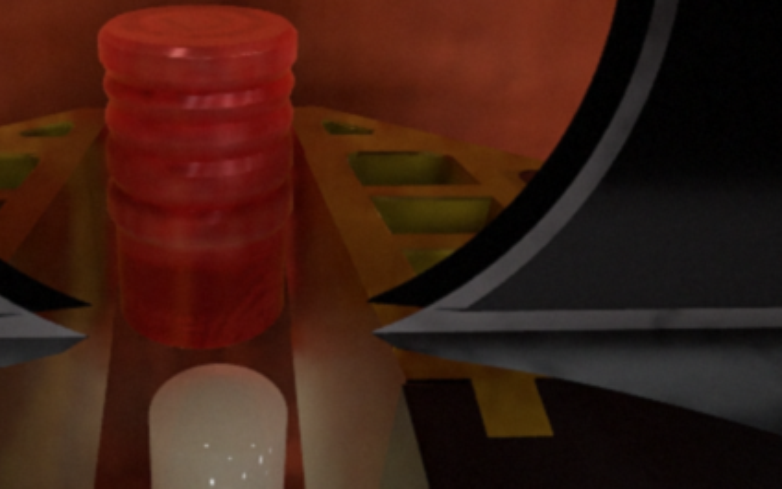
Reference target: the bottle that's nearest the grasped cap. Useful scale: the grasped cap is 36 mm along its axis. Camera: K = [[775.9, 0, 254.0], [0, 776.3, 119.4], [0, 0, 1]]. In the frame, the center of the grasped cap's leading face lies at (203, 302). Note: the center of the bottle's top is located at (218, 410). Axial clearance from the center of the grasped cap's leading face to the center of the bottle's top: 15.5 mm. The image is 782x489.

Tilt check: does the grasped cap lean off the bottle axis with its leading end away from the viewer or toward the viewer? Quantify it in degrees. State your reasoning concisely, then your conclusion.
Leading end at (203, 302)
30 mm back along its center line: (199, 78)
If it were straight, that would be at (202, 84)
The difference has a component of 6.3 px away from the viewer
At about 3.15 px/mm, that's 6.3 / 3.15 = 2.0 mm
Its top leans asin(2.0 / 30) = 4° that way, so its leading end points toward the viewer
Answer: toward, 4°
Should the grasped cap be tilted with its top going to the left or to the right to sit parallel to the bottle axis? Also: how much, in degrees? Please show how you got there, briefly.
Leading end at (203, 302)
30 mm back along its center line: (199, 78)
If it were straight, that would be at (202, 84)
The difference has a component of 3.2 px to the left
At about 8.79 px/mm, that's 3.2 / 8.79 = 0.4 mm
Its top leans asin(0.4 / 30) = 1° that way, so its leading end points to the right
Answer: right, 1°
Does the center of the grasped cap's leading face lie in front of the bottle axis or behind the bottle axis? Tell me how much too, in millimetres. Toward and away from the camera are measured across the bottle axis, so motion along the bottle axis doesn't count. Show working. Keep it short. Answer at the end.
Leading end at (203, 302), bottle at (218, 410)
Gap along the axis ≈ 15.5 mm
Pushed straight on, it lands at (203, 395)
Its miss has a component of 15.3 px away from the viewer
Scale that way ≈ 5.47 px/mm
Offset = 15.3 / 5.47 = 2.8 mm
Answer: behind, 2.8 mm
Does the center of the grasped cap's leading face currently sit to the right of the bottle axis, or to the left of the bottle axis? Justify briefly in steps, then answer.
Leading end at (203, 302), bottle at (218, 410)
Gap along the axis ≈ 15.5 mm
Pushed straight on, it lands at (203, 395)
Its miss has a component of 14.9 px to the left
Scale that way ≈ 7.42 px/mm
Offset = 14.9 / 7.42 = 2.0 mm
Answer: left
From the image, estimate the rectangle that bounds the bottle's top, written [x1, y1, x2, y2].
[148, 362, 287, 466]
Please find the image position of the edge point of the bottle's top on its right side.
(287, 409)
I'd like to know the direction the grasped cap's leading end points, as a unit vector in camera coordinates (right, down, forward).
[-0.01, 0.94, 0.34]
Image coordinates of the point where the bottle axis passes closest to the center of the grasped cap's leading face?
(219, 316)
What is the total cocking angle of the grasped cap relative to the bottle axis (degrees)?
4°
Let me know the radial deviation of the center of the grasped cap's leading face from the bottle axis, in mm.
3.4 mm
